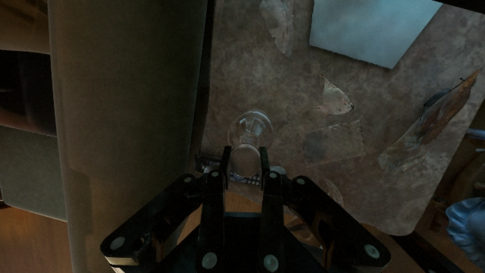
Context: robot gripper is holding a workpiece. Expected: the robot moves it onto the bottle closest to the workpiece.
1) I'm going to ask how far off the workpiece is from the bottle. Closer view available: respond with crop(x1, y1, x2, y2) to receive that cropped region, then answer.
crop(190, 110, 290, 210)
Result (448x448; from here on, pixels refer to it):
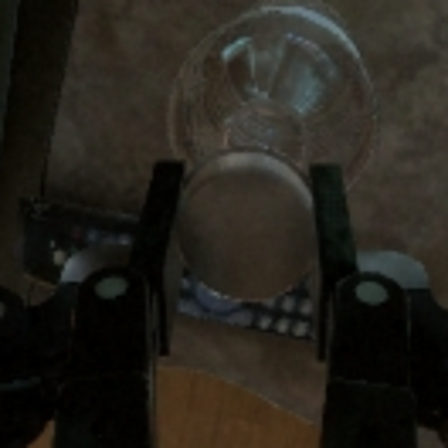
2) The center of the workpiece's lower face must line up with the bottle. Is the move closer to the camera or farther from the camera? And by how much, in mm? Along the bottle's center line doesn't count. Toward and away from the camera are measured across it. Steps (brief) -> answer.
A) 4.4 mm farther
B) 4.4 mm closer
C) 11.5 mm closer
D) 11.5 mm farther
Leading end at (247, 212), bottle at (262, 154)
Gap along the axis ≈ 31.1 mm
Pushed straight on, it lands at (258, 170)
Its miss has a component of 16.5 px farther from the camera
Scale that way ≈ 3.78 px/mm
Offset = 16.5 / 3.78 = 4.4 mm
=> B
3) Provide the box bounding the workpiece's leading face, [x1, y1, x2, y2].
[177, 143, 319, 277]
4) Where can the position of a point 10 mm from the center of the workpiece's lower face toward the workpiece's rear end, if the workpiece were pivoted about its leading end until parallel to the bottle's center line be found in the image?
(243, 229)
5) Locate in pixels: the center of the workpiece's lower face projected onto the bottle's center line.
(252, 193)
